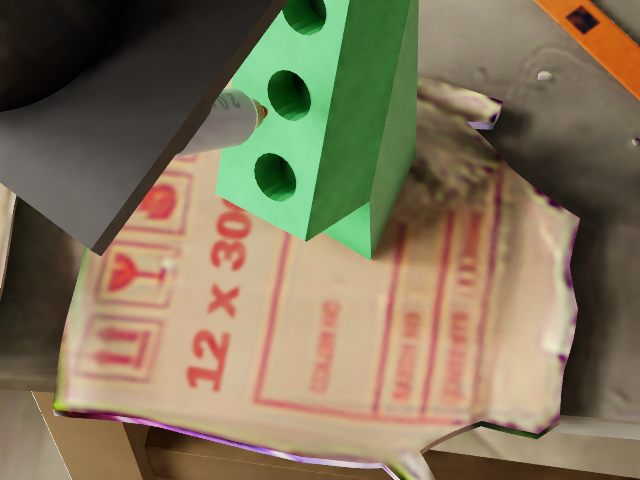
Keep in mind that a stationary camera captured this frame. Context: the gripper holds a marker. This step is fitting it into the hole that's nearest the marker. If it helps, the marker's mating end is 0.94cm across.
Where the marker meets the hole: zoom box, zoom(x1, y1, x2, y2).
zoom(180, 30, 360, 210)
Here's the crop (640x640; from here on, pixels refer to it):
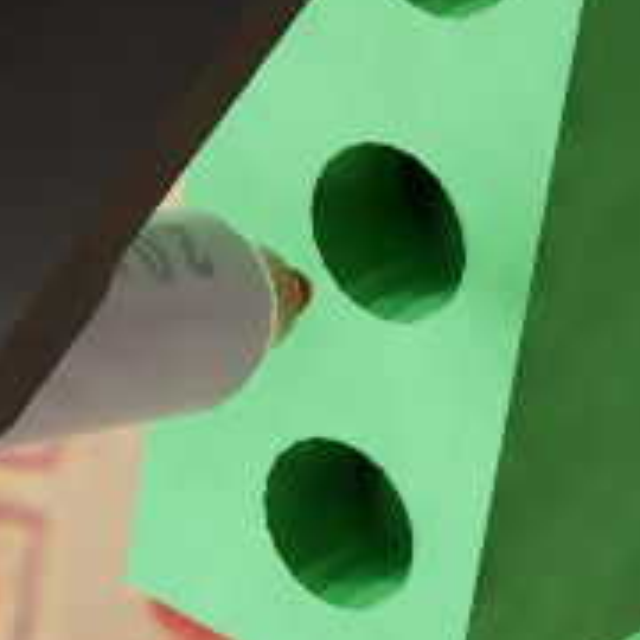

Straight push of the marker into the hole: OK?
Not yet. Tilt the marker's back end 9° toward the bottom of the picture and 15° further from the camera, pivoting on its leading end. Then guide it straight in.
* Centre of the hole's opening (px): (387,233)
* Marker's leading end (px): (303,289)
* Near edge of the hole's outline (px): (451,199)
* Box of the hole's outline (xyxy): [310, 142, 466, 324]
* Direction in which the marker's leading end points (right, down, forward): [0.45, -0.14, 0.88]
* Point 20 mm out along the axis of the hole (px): (236,314)
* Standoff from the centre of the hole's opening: 10.0 mm
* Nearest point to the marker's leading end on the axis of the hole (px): (313,273)
